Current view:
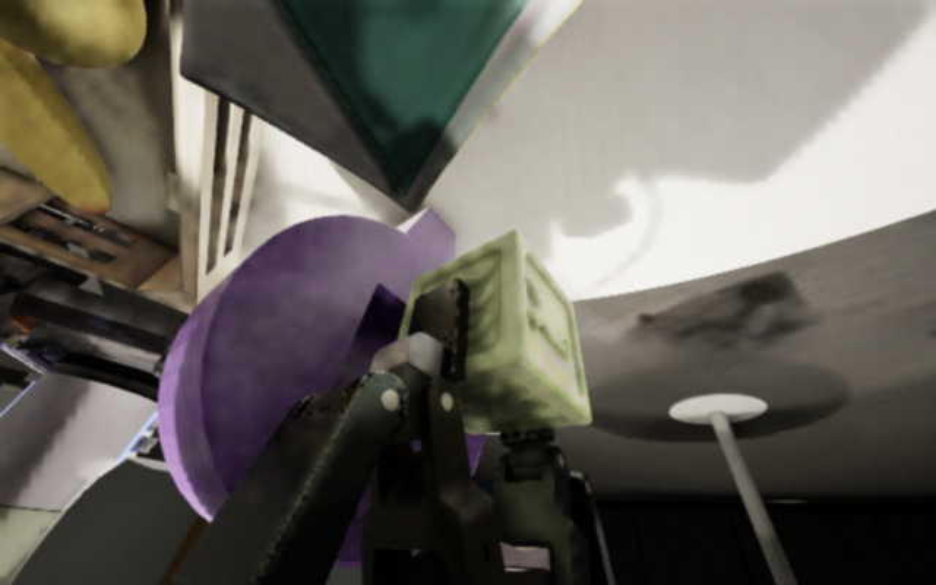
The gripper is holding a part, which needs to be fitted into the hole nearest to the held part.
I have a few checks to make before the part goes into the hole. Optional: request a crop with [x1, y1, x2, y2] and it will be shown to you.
[220, 170, 620, 570]
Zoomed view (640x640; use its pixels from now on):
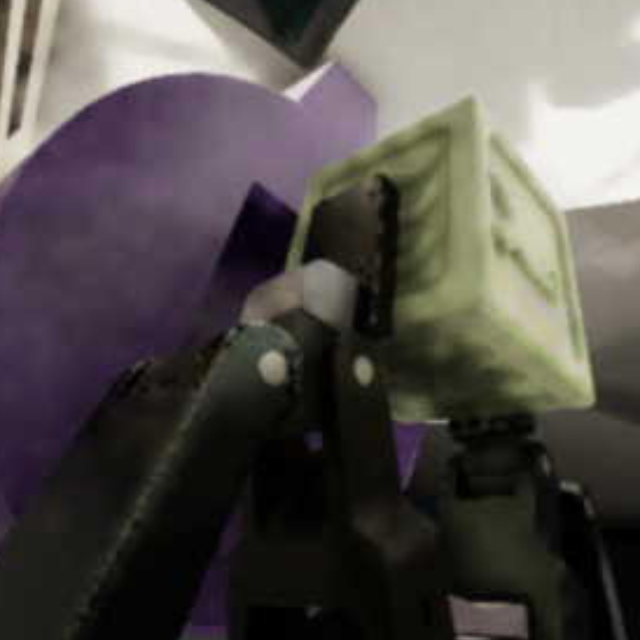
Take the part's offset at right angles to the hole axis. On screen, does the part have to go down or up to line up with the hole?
Up
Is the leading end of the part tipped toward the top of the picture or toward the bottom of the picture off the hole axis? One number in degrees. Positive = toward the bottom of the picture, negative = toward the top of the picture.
1
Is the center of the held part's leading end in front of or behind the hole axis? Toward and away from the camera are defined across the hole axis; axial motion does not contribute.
behind
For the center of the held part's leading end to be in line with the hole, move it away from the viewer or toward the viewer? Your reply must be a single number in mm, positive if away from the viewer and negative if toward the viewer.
-4.6
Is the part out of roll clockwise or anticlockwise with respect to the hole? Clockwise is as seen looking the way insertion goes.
anticlockwise
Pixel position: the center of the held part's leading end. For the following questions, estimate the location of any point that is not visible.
(355, 297)
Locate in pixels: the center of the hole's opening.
(293, 301)
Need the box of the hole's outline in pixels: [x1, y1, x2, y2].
[176, 179, 366, 427]
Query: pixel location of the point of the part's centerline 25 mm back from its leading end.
(428, 276)
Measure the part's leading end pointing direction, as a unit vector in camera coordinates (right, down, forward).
[-0.80, 0.32, 0.51]
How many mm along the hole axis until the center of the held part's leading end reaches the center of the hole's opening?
19.5 mm
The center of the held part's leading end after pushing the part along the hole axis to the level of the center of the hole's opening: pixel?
(307, 310)
